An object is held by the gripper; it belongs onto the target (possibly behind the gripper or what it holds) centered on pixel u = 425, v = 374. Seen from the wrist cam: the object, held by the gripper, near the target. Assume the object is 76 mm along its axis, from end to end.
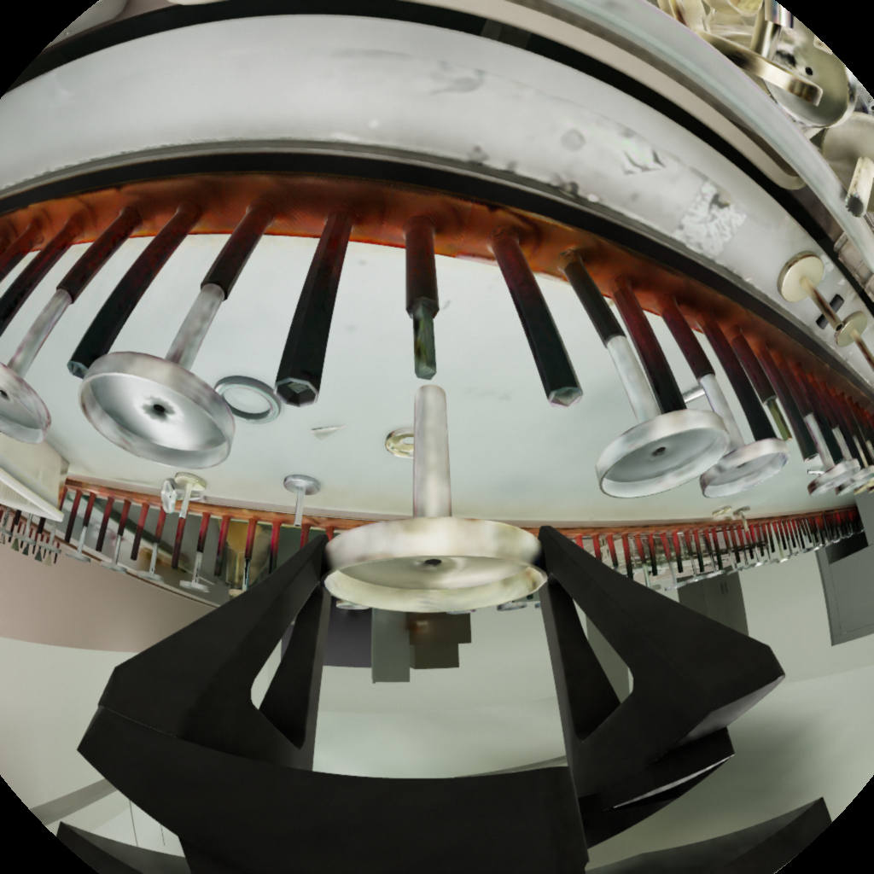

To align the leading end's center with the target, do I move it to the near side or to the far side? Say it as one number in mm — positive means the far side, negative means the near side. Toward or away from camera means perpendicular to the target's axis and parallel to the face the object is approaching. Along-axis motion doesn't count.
-1
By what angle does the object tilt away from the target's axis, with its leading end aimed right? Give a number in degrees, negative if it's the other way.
0
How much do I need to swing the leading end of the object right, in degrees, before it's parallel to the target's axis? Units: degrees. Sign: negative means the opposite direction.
0
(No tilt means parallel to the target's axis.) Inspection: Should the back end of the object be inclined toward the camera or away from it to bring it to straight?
The back end should be inclined 6° away from the camera.
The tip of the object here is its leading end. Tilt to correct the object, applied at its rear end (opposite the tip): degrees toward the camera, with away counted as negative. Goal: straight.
-6°
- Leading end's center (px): (430, 395)
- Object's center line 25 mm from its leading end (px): (431, 447)
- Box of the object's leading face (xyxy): [414, 384, 445, 406]
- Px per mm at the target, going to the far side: 1.6
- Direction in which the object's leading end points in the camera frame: [-0.02, -0.80, 0.60]
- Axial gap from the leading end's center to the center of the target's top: 10 mm
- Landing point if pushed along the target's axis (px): (429, 375)
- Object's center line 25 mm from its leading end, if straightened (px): (431, 451)
